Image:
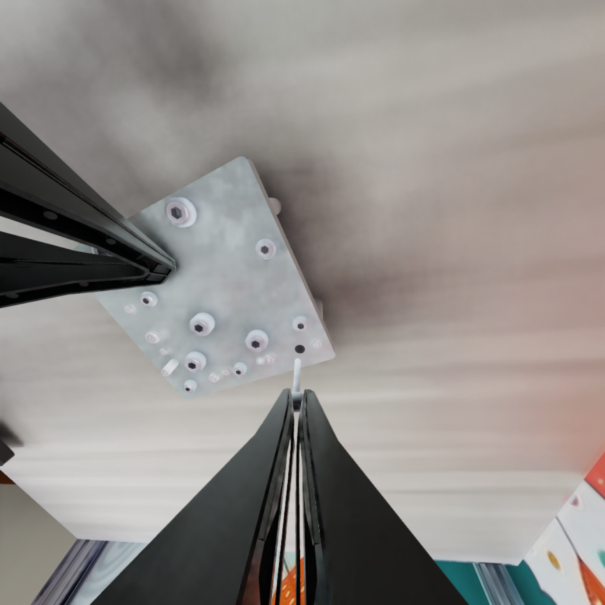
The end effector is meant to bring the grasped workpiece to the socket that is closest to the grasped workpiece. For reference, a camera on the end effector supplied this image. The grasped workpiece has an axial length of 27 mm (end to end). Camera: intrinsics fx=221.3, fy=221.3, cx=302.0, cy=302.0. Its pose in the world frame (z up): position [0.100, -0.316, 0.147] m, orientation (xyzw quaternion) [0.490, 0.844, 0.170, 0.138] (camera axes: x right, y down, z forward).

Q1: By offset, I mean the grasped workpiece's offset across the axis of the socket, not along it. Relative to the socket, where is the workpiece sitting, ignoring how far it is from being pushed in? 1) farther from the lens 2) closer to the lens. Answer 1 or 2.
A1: 2
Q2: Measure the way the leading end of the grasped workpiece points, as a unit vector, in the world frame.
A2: [-0.05, -0.09, -0.99]
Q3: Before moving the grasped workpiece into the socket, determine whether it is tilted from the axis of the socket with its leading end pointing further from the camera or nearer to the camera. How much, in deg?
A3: 4.6 degrees nearer
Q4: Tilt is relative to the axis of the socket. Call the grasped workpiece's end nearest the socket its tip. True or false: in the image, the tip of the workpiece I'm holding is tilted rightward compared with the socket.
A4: False
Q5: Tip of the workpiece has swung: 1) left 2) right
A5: 1
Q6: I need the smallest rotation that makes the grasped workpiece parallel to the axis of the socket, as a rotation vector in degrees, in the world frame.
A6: [5, -3, 0]
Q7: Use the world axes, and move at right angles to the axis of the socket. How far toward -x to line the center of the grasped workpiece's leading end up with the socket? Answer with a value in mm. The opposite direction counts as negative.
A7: -3.8
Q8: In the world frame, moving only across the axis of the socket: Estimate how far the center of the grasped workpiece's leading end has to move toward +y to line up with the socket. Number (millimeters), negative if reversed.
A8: 2.0
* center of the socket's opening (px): (299, 349)
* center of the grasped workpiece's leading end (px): (297, 360)
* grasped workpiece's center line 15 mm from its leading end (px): (296, 383)
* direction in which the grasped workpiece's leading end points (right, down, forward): [0.01, -0.50, 0.87]
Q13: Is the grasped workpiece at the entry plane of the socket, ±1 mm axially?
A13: no
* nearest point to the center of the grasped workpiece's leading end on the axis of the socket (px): (297, 366)
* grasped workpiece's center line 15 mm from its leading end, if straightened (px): (295, 381)
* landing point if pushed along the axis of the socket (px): (300, 343)
